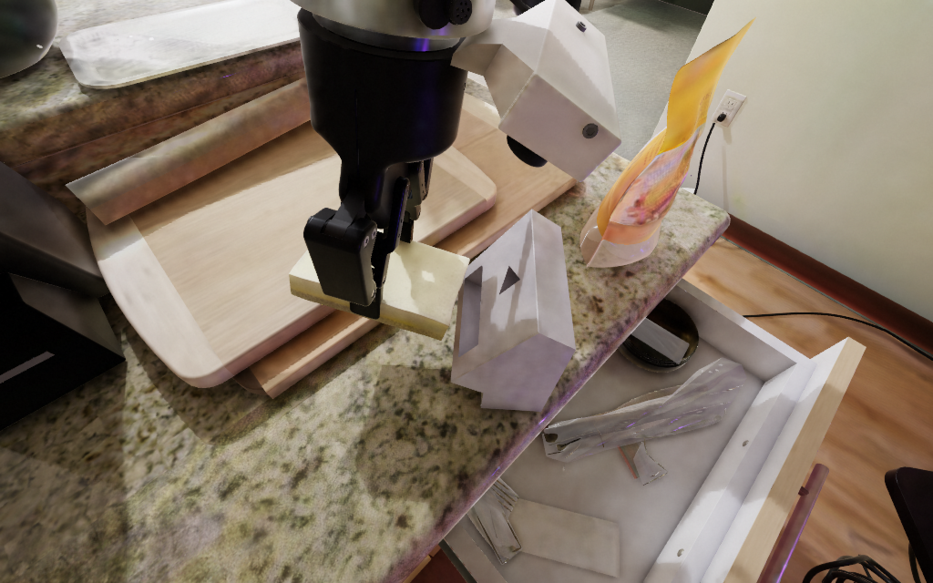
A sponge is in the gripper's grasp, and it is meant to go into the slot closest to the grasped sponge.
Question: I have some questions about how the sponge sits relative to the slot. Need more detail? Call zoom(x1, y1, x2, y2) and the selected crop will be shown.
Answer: zoom(350, 180, 560, 390)
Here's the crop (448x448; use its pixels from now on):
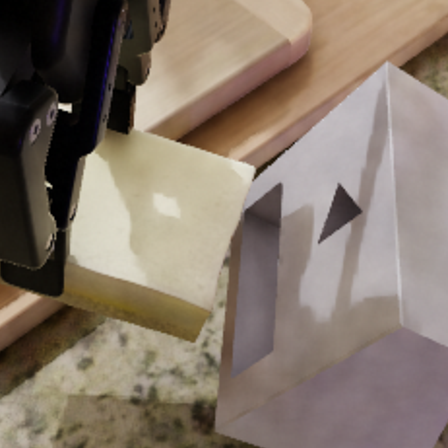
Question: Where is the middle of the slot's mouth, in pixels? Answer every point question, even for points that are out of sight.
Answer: (258, 273)
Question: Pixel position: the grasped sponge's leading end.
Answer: (230, 251)
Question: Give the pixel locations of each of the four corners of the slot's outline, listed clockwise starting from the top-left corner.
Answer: (244, 211), (283, 177), (274, 351), (230, 379)
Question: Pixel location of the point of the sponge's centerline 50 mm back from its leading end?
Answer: (95, 208)
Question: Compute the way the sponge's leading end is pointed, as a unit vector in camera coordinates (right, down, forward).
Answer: [0.95, 0.30, 0.02]
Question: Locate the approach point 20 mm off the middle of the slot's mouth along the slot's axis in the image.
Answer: (210, 252)
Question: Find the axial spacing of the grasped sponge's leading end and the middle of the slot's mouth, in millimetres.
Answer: 11.0 mm
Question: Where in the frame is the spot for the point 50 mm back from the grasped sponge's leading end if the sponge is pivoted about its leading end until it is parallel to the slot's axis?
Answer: (104, 194)
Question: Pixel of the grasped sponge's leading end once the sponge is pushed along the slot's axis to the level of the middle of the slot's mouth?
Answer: (255, 262)
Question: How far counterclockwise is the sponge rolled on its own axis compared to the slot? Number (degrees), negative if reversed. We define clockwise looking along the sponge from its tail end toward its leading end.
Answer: 3
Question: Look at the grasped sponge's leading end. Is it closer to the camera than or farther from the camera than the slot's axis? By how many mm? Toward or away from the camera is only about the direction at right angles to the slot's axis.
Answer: farther, 5.2 mm
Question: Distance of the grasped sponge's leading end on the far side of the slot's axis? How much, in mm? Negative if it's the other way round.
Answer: 5.2
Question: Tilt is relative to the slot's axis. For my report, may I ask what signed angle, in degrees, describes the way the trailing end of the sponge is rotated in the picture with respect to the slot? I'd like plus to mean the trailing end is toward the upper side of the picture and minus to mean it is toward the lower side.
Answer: -6°
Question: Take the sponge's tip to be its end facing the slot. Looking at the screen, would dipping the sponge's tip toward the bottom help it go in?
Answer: Yes
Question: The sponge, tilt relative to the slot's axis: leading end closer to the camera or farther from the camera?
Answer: closer
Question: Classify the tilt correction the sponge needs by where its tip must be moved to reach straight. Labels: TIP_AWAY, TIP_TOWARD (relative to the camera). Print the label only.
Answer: TIP_AWAY
